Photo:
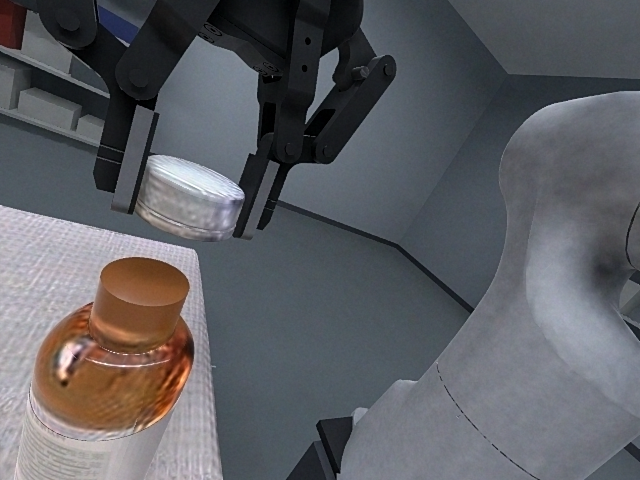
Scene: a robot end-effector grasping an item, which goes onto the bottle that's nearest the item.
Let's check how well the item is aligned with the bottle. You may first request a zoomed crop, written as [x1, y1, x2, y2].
[30, 110, 260, 340]
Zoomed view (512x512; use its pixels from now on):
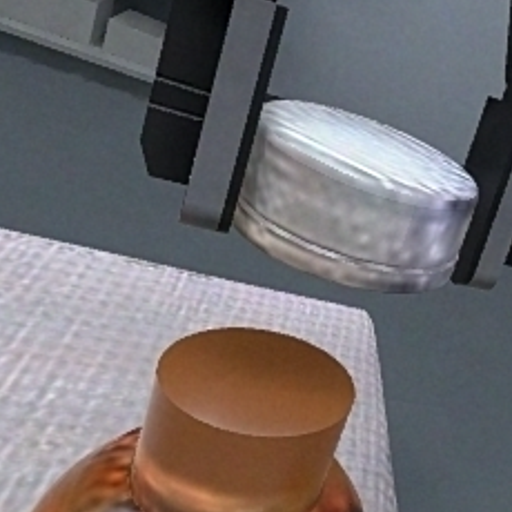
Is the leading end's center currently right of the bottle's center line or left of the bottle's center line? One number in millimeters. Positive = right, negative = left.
5.3
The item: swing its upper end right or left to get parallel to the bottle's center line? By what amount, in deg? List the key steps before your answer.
Leading end at (348, 237)
10 mm back along its center line: (364, 191)
If it were straight, that would be at (365, 192)
The difference has a component of 0.5 px left
At about 5.83 px/mm, that's 0.5 / 5.83 = 0.1 mm
Its upper end leans asin(0.1 / 10) = 1° that way, so its leading end points right
So: 1° right
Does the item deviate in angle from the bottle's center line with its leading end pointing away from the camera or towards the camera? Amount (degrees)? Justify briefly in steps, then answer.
Leading end at (348, 237)
10 mm back along its center line: (364, 191)
If it were straight, that would be at (365, 192)
The difference has a component of 0.1 px away from the camera
At about 1.79 px/mm, that's 0.1 / 1.79 = 0.1 mm
Its upper end leans asin(0.1 / 10) = 1° that way, so its leading end points towards the camera
So: 1° towards
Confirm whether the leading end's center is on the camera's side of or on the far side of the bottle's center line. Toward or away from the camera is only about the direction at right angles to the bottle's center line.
Far side
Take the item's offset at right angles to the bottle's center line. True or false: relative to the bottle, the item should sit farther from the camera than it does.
False
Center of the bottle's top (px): (264, 377)
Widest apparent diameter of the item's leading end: 235 px
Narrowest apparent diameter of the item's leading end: 85 px
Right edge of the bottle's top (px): (356, 398)
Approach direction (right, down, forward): [-0.46, 0.84, 0.30]
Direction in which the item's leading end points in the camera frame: [-0.45, 0.84, 0.29]
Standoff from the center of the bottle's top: 30.7 mm
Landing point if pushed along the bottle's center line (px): (300, 364)
